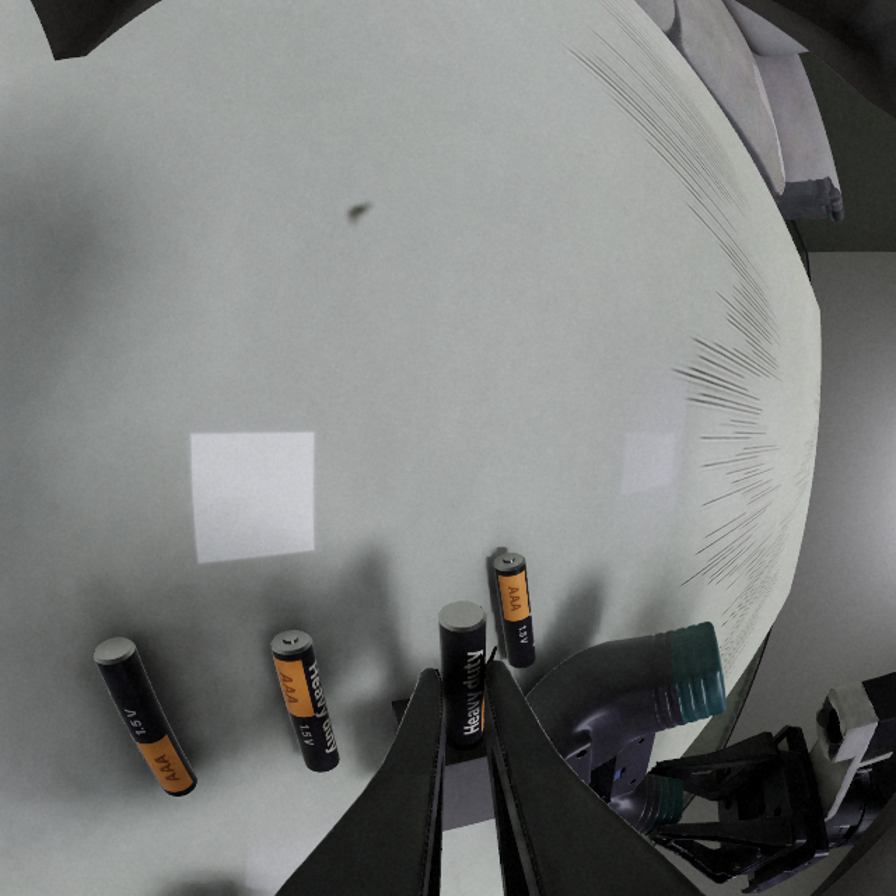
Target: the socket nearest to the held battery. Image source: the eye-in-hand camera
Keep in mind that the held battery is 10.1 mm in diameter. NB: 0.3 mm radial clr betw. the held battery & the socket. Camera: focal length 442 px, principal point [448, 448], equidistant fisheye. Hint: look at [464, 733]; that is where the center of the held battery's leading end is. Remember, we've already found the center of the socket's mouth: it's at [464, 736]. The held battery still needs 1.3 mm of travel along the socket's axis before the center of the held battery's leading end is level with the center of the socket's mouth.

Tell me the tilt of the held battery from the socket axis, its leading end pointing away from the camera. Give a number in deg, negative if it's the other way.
9
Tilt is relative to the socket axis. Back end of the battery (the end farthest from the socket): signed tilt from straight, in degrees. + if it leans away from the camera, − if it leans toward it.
-9°
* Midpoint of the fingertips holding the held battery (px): [463, 680]
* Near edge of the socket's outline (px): [464, 750]
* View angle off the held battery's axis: 34°
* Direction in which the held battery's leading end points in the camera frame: [0.03, 0.95, 0.32]
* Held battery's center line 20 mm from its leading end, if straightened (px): [464, 678]
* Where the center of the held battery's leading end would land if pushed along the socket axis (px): [464, 736]
